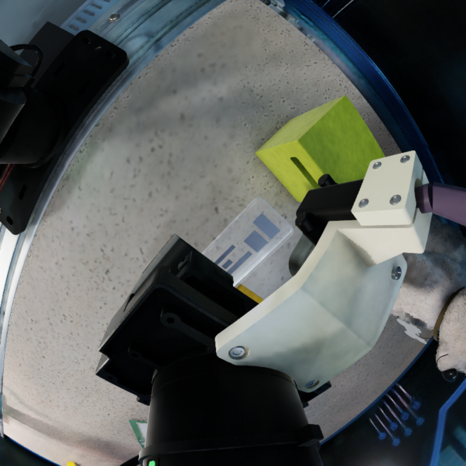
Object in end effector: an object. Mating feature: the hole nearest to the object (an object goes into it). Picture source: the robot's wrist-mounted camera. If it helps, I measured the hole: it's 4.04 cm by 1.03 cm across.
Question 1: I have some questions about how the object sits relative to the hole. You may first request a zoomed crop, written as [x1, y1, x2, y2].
[190, 150, 360, 320]
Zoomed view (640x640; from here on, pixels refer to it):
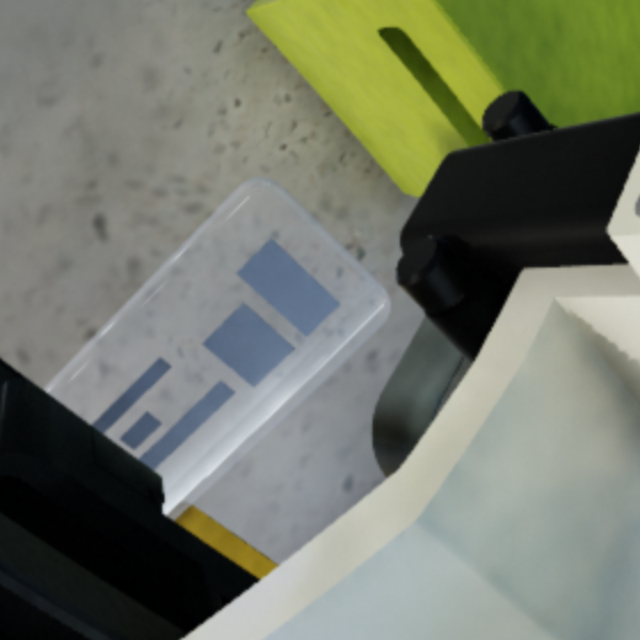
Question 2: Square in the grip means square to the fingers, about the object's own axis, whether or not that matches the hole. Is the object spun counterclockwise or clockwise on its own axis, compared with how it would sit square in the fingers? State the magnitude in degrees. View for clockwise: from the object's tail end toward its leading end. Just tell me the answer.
0 degrees
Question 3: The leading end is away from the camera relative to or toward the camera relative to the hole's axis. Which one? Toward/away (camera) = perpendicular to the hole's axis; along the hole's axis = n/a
away
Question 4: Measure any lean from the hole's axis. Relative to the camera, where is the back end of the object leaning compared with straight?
Away from the camera
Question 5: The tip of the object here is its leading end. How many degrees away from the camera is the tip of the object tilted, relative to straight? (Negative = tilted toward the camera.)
-10°
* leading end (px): [333, 236]
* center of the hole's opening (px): [456, 114]
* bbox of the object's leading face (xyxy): [264, 168, 399, 302]
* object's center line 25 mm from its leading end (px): [236, 334]
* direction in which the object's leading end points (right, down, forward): [0.68, -0.70, -0.23]
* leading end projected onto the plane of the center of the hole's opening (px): [446, 119]
